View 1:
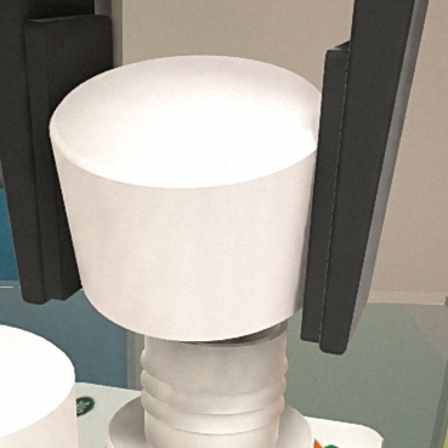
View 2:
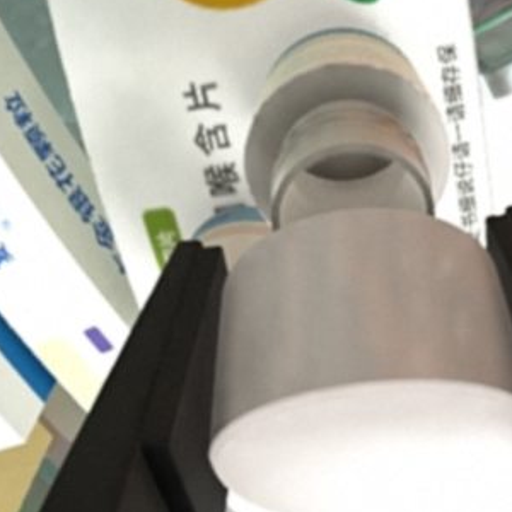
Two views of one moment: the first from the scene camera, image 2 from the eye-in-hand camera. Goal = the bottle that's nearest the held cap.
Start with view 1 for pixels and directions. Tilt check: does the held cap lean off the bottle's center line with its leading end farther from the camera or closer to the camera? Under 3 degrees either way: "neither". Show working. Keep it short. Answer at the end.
If it were straight, the held cap would be seen about 72° from end-on
It's seen about 55° from end-on
Its back end leans 72 - 55 = 17° closer to the camera, so its leading end points farther from the camera
So: Farther
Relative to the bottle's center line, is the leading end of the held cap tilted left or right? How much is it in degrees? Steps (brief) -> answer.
Leading end at [204, 264]
20 mm back along its center line: [195, 151]
If it were straight, that would be at [208, 139]
The difference has a component of 12.2 px left
At about 6.64 px/mm, that's 12.2 / 6.64 = 1.8 mm
Its back end leans asin(1.8 / 20) = 5° that way, so its leading end points right
So: Right, 5 degrees
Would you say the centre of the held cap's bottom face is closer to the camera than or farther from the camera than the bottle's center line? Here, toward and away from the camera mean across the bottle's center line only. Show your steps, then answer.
View 1: leading end at [204, 264], bottle at [216, 317]
View 2: leading end at [361, 305], bottle at [353, 219]
Let g be the gap along the axis, d the offset away from view 1's camera, and s the offset to the right in view 1
s ≈ -2.6 mm
In view 1 it looks 8.8 mm out along the axis: 0.93 g + 0.37 d = 8.8
In view 2 it looks 12.8 mm out along the axis: 0.45 g - 0.85 d - 0.28 s = 12.8
Solving: g = 12.5 mm, d = -7.6 mm
So: Closer
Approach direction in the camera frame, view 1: [-0.07, 0.88, 0.47]
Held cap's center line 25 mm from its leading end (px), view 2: [377, 459]
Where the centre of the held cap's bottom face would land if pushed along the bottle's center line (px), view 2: [357, 263]
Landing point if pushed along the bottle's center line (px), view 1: [201, 333]
